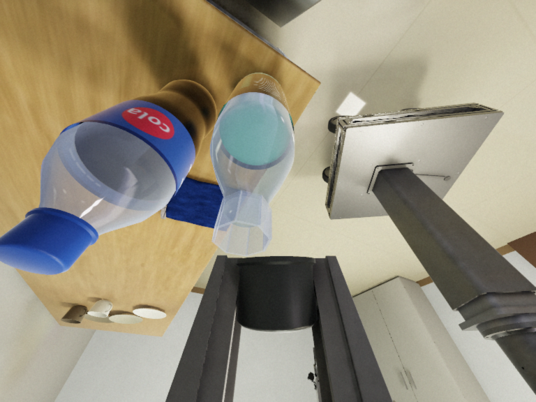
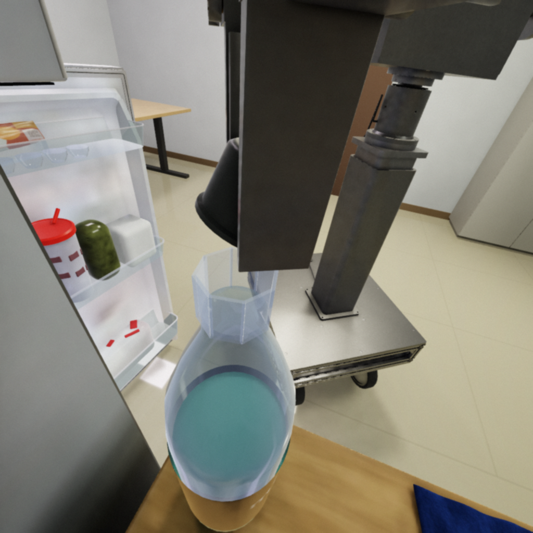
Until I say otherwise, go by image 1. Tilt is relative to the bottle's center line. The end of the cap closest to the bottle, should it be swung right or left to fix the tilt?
It should be swung right.

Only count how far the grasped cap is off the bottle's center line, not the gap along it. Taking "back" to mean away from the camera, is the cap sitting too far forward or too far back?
too far back

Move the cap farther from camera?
No

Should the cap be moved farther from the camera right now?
No

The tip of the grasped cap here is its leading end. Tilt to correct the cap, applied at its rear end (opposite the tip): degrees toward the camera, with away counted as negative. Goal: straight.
25°

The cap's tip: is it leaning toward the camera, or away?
toward

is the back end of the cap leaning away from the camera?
yes

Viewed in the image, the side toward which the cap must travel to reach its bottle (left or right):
Left
